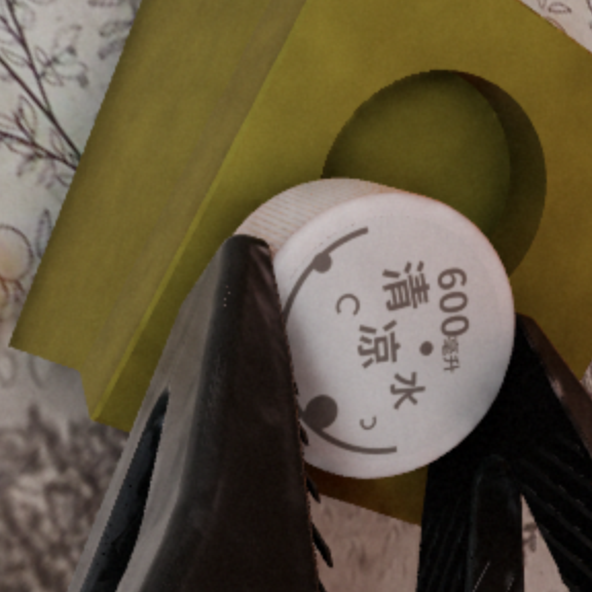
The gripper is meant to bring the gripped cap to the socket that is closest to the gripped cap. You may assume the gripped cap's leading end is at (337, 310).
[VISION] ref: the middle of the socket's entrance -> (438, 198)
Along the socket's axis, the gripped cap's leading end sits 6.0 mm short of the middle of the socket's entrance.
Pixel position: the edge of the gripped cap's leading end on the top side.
(328, 178)
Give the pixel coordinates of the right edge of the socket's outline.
(546, 188)
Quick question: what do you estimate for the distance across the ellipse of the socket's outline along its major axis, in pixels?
253
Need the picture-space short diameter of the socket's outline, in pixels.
221
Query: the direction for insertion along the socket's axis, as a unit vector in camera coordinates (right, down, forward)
[-0.40, -0.28, 0.87]
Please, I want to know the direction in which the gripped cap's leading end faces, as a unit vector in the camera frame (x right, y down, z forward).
[-0.41, -0.15, 0.90]
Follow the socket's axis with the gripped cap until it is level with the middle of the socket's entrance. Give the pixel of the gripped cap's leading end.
(320, 294)
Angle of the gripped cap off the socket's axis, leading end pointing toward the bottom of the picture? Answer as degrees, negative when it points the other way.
8
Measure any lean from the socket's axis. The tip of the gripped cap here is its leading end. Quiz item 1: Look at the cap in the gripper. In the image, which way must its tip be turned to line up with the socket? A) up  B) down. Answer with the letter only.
A
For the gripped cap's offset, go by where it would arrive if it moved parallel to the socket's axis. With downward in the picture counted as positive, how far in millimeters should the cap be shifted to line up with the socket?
-10 mm
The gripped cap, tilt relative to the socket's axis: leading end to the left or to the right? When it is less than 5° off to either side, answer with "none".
none
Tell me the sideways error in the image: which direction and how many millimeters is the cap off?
Left, 15 mm
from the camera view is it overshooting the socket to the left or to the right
to the left
